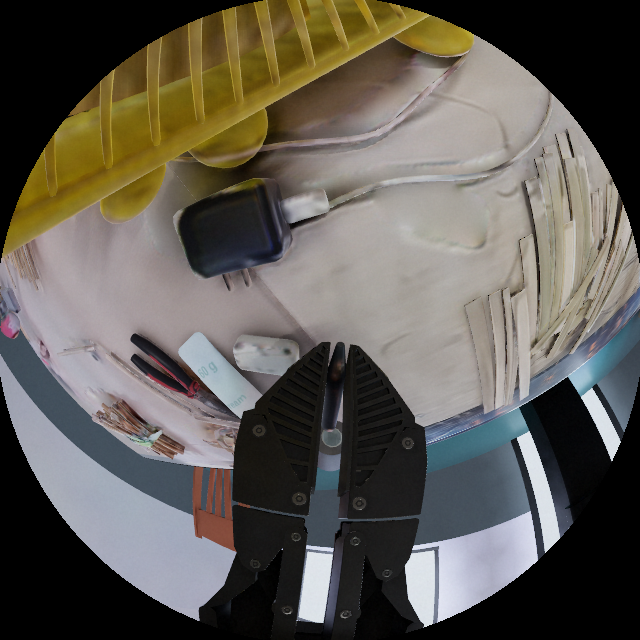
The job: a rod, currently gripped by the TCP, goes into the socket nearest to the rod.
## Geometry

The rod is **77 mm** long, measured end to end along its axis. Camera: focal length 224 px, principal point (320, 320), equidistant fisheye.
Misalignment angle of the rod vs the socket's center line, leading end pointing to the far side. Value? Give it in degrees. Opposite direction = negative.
-1
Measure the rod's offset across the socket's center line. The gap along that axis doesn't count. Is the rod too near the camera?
Yes
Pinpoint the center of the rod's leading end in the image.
(328, 425)
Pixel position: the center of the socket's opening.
(331, 436)
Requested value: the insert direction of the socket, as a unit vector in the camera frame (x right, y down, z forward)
[0.01, 0.82, 0.57]
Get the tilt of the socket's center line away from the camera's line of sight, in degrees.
26
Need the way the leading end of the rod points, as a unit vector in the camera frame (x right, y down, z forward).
[-0.05, 0.82, 0.56]
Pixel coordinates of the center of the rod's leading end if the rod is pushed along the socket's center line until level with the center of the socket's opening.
(327, 438)
